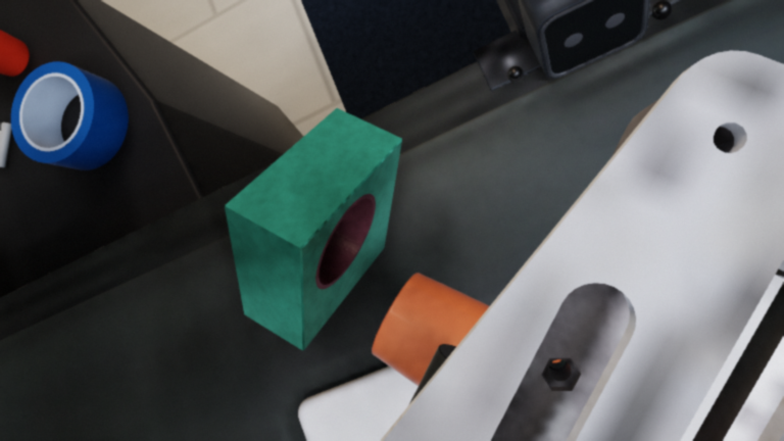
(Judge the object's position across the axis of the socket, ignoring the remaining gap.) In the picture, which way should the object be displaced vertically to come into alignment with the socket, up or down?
Up

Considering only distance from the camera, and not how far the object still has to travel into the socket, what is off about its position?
It is too close to the camera

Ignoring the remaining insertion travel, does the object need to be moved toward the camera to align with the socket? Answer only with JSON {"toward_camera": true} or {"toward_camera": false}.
{"toward_camera": false}

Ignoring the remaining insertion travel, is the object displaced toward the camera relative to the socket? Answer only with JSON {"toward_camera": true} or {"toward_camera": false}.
{"toward_camera": true}
